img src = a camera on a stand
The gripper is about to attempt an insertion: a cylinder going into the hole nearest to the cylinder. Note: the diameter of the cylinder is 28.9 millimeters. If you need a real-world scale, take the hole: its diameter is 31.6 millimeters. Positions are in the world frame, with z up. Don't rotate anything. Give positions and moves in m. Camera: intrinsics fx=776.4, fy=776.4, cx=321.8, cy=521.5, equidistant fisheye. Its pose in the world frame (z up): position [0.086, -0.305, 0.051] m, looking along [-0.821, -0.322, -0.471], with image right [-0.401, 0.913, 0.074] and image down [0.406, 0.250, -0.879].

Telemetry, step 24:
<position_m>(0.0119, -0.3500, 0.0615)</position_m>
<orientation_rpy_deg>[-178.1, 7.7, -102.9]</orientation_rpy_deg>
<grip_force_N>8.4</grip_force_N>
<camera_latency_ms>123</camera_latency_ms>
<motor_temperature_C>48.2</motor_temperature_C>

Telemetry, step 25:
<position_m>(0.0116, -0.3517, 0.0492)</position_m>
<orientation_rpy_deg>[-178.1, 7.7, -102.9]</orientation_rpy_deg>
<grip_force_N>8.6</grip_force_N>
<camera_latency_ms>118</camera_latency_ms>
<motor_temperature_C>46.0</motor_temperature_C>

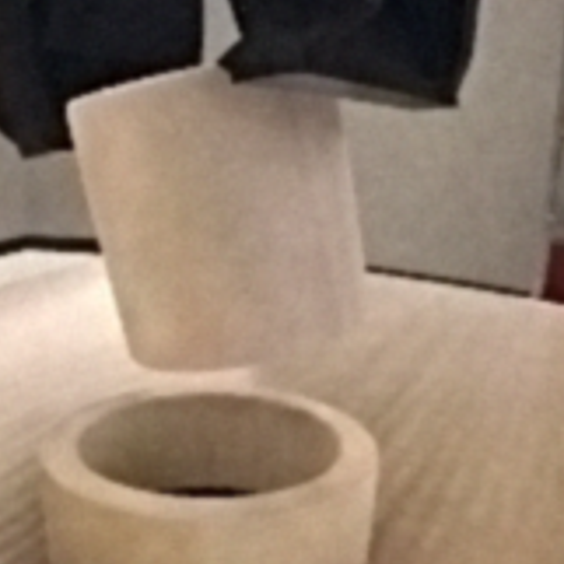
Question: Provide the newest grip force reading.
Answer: 8.6 N
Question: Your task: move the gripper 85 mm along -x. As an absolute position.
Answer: (-0.0734, -0.3517, 0.0492)
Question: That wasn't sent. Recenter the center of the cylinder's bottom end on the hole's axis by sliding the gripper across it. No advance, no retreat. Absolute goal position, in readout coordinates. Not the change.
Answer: (0.0162, -0.3540, 0.0492)
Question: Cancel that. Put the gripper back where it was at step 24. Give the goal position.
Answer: (0.0119, -0.3500, 0.0615)
